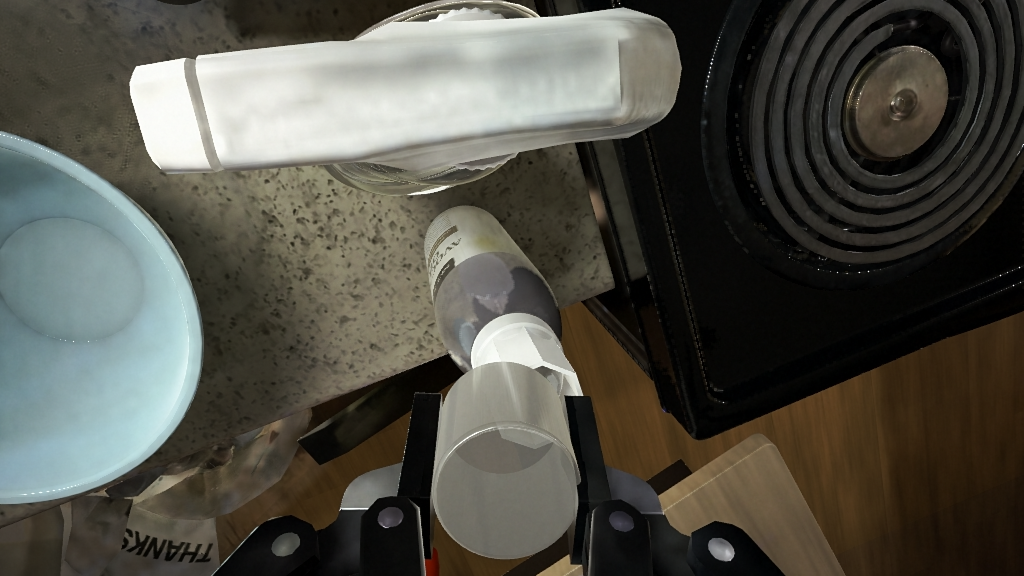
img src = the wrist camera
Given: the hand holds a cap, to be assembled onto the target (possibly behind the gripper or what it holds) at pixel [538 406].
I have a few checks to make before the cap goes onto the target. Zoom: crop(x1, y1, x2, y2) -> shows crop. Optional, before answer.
crop(330, 276, 630, 576)
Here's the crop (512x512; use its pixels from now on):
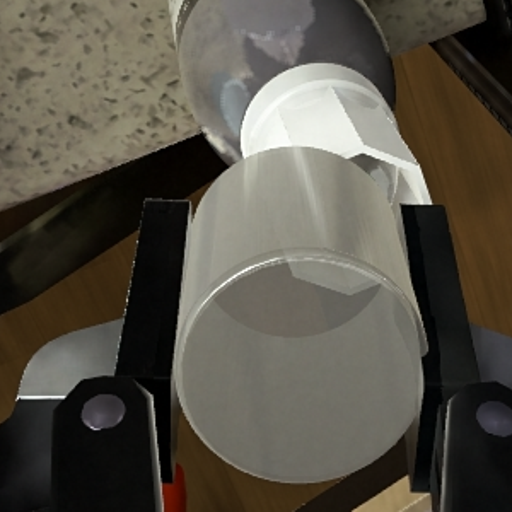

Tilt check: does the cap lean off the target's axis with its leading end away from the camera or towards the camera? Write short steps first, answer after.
Leading end at (294, 246)
30 mm back along its center line: (299, 331)
If it were straight, that would be at (329, 356)
The difference has a component of 31.3 px towards the camera
At about 5.82 px/mm, that's 31.3 / 5.82 = 5.4 mm
Its back end leans asin(5.4 / 30) = 10° that way, so its leading end points away from the camera
Answer: away

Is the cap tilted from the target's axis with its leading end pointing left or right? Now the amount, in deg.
5° right
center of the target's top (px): (356, 222)
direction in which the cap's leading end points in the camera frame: [-0.04, -0.18, 0.98]
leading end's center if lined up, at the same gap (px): (363, 238)
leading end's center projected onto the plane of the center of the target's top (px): (289, 230)
